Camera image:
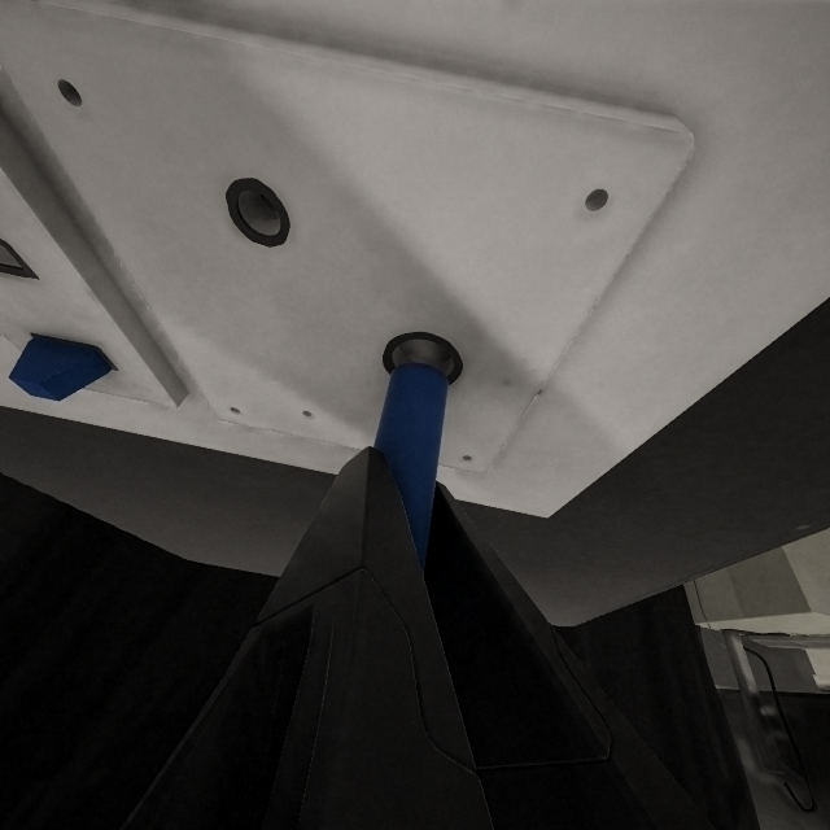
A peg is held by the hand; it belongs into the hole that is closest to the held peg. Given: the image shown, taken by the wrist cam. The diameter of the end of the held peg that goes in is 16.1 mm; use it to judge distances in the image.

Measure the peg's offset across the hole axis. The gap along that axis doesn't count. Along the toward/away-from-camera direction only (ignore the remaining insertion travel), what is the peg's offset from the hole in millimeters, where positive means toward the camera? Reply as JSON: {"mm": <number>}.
{"mm": -2.3}

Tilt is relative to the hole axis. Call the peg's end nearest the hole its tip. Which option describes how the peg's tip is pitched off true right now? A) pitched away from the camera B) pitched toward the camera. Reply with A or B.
B

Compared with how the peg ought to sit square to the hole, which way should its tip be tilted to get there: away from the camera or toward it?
Away from the camera

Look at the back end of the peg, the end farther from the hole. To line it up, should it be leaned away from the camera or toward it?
Toward it
